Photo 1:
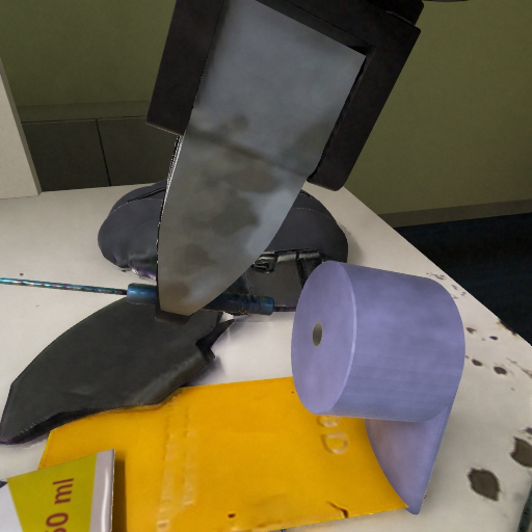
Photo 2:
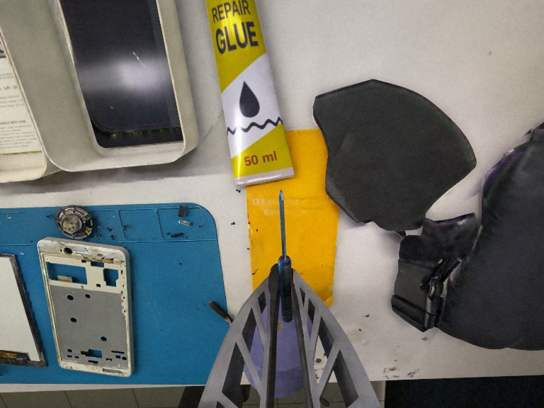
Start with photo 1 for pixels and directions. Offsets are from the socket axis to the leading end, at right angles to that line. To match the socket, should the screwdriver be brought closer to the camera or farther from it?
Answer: Closer
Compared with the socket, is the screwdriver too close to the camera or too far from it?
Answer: Too far
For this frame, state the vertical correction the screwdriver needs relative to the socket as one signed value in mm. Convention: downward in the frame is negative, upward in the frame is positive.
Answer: -7 mm
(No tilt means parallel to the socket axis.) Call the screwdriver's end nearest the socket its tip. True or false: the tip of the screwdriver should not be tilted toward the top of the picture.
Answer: True
